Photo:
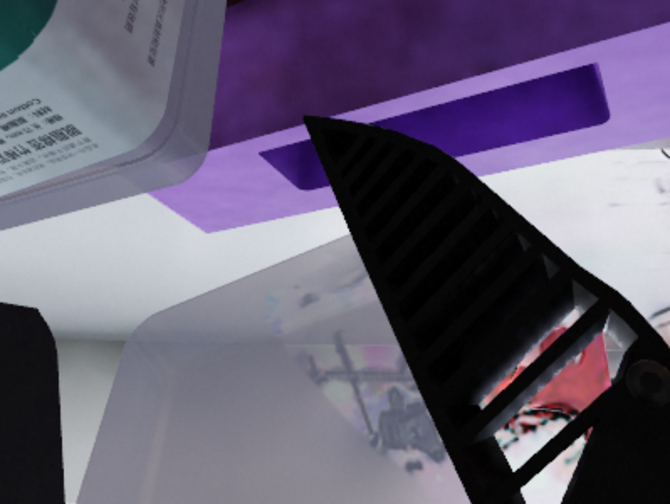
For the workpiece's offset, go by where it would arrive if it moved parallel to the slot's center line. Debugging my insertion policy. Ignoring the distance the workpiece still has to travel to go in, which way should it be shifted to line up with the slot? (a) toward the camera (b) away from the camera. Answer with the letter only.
a

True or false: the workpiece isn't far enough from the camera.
False

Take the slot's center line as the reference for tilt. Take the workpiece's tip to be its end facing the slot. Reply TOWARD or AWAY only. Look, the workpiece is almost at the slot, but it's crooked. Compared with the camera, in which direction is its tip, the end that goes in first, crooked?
AWAY

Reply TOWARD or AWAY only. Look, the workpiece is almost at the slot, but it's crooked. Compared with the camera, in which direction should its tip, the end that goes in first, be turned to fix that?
TOWARD

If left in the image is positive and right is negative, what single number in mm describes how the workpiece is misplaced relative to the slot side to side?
+34.1 mm

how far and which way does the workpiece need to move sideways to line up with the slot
34.1 mm right

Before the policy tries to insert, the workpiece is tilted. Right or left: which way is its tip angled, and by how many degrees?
Left, 3 degrees

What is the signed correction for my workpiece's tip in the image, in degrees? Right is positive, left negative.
3°

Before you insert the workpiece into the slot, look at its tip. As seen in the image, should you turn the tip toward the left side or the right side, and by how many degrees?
The right side, 3 degrees
